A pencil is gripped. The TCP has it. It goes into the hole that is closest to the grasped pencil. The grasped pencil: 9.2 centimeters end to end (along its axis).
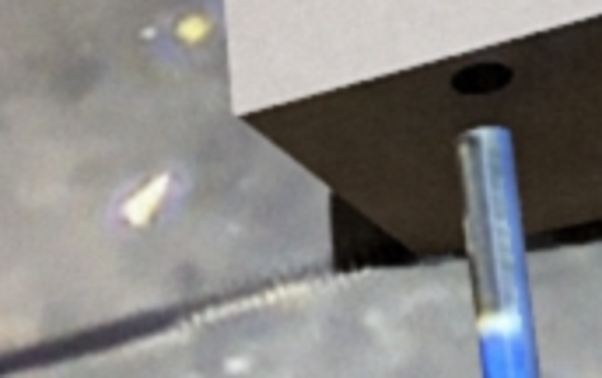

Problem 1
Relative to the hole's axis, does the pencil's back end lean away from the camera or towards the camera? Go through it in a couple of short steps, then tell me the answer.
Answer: If it were straight, the pencil would be seen about 65° from end-on
It's seen about 74° from end-on
Its back end leans 74 - 65 = 9° away from the camera, so its leading end points towards the camera
Final answer: away
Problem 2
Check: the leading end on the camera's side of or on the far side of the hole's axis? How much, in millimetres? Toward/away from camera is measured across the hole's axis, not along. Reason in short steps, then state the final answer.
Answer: Leading end at [482, 136], hole at [481, 79]
Gap along the axis ≈ 7.0 mm
Pushed straight in, it lands at [476, 91]
Its miss has a component of 11.9 px away from the camera
Scale that way ≈ 3.4 px/mm
Offset = 11.9 / 3.4 = 3.5 mm
Final answer: far side, 3.5 mm
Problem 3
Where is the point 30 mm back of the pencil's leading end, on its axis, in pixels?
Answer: [507, 341]
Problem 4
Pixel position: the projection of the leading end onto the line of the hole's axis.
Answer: [487, 124]
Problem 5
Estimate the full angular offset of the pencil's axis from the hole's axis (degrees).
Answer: 9 degrees
